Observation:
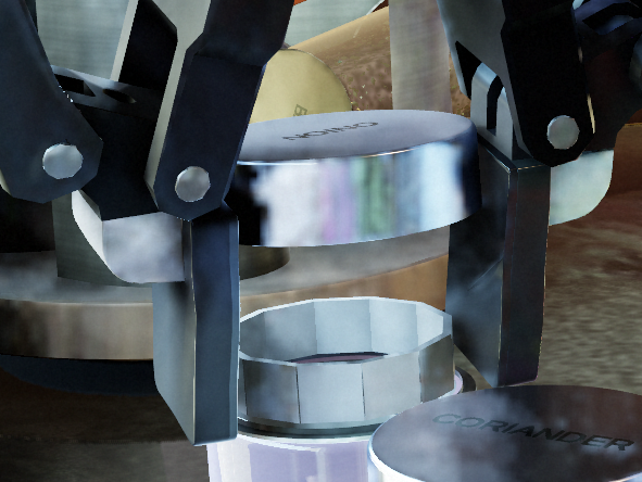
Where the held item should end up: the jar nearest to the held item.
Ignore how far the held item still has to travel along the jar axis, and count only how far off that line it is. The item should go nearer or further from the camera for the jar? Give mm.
Further, 9 mm.

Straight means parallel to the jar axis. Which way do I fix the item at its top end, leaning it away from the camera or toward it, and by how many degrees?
Toward the camera, 3°

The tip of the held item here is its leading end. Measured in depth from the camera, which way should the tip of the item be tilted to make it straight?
Away from the camera

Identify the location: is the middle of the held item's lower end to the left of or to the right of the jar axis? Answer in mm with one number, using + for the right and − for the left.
+2

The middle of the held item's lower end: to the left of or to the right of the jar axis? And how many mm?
right, 2 mm

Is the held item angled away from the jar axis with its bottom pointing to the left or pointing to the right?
right

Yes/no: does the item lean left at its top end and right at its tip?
yes
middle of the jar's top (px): (336, 329)
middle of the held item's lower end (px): (339, 215)
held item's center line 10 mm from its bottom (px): (333, 150)
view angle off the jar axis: 73 degrees
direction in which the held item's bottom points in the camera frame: [0.07, 0.97, 0.21]

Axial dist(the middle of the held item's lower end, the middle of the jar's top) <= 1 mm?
no
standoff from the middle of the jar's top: 21 mm
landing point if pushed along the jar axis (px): (347, 345)
